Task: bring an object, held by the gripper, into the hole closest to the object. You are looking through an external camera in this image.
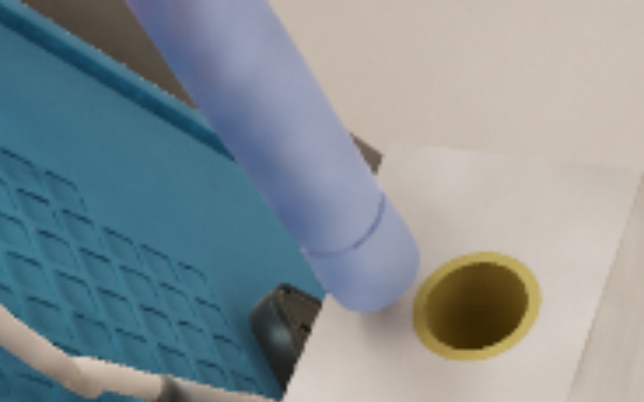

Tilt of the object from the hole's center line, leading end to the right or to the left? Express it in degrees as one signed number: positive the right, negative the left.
8
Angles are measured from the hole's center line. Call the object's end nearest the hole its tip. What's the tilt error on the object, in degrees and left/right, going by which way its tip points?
8° right
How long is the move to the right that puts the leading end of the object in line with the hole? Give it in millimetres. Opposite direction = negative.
9
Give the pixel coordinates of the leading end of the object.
[378, 276]
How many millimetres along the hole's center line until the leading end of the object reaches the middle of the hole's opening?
4 mm
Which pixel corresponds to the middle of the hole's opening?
[475, 305]
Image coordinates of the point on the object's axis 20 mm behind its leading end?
[296, 151]
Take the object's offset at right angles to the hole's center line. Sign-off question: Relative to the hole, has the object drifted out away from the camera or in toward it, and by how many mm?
Out away from the camera, 5 mm
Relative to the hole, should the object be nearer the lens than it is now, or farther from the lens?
Nearer
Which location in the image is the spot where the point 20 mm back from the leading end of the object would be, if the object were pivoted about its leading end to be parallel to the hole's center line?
[323, 139]
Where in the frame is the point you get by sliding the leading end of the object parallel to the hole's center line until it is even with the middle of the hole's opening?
[388, 301]
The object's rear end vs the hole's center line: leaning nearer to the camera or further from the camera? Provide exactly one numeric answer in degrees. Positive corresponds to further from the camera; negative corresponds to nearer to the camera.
0
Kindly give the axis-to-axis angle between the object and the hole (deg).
8°
